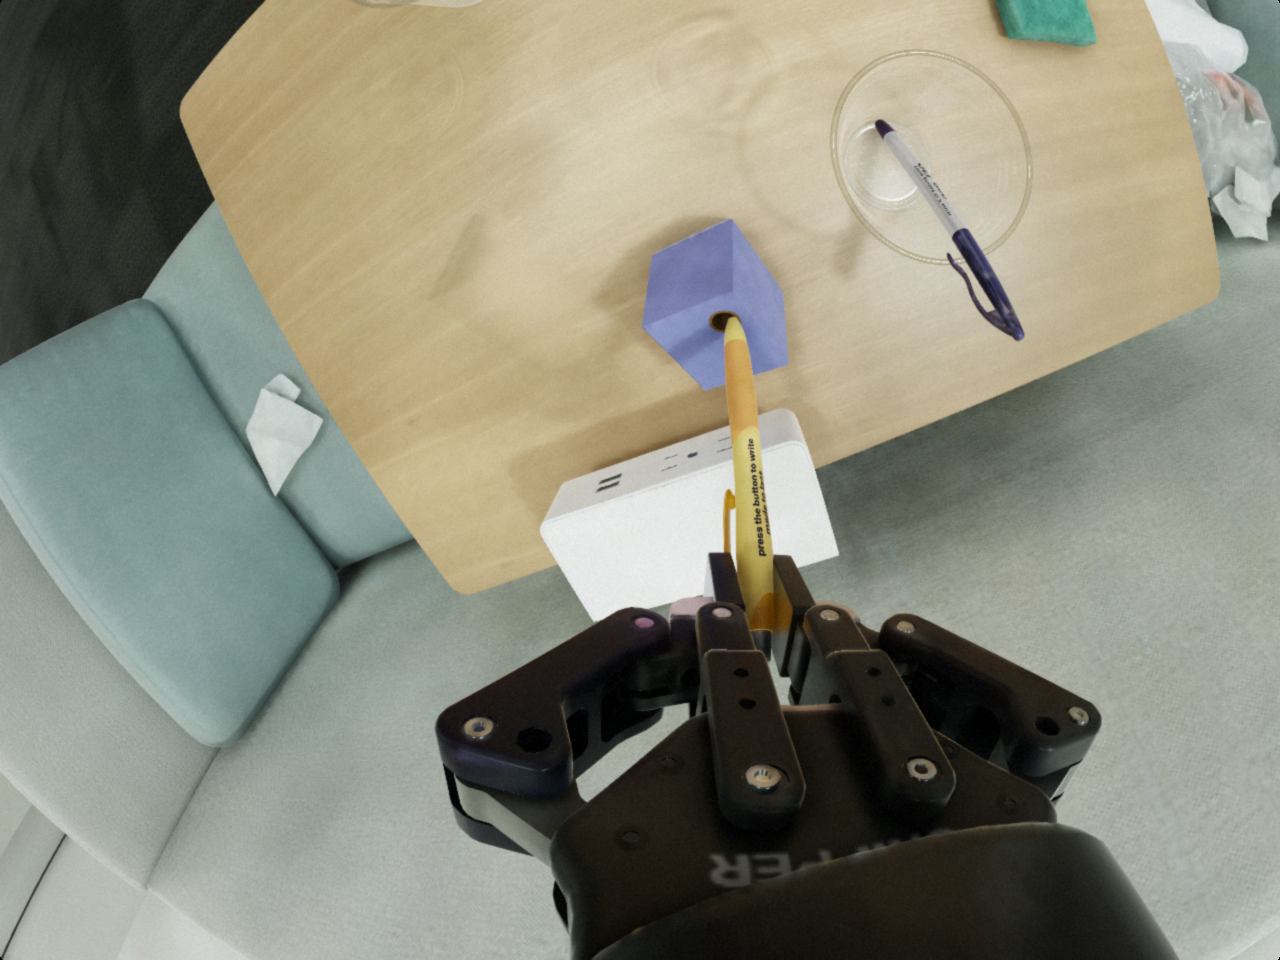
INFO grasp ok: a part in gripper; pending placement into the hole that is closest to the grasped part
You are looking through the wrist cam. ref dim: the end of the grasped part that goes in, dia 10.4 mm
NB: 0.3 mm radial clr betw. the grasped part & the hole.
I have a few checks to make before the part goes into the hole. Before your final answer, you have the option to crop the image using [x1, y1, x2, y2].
[680, 280, 800, 400]
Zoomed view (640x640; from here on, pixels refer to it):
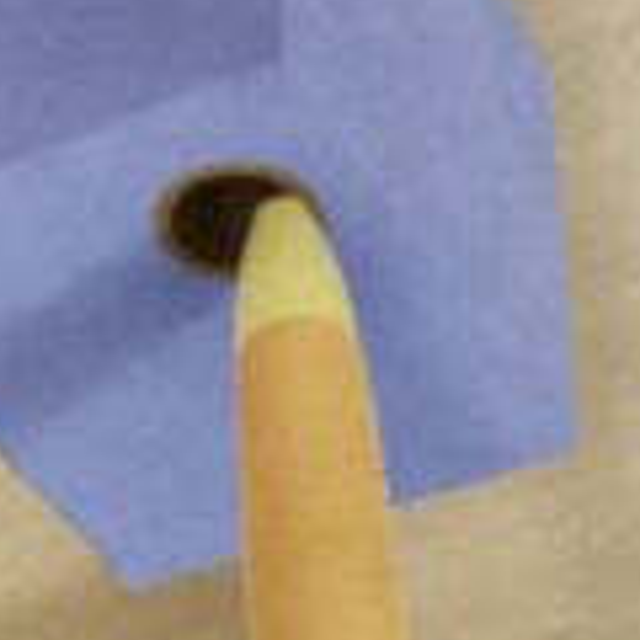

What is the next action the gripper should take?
Swing the part's rear end 5° to the left and 4° away from the viewer, pivoting on its leading end. Move the part 3.3 mm to the left and 2.9 mm away from the viewer. Then guide it straight in.

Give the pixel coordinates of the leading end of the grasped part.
(281, 212)

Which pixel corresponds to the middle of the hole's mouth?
(239, 223)

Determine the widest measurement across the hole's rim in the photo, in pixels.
139

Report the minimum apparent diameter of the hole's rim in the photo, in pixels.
95

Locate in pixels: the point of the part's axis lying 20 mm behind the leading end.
(302, 395)

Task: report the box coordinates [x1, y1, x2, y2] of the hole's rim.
[169, 174, 308, 270]

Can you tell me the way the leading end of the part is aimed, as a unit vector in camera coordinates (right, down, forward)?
[0.03, -0.86, 0.51]

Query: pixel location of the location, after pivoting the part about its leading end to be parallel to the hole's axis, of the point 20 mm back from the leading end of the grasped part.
(280, 406)

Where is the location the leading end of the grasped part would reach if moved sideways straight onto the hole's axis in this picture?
(238, 236)

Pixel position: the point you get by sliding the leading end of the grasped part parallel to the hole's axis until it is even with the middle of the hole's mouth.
(281, 198)
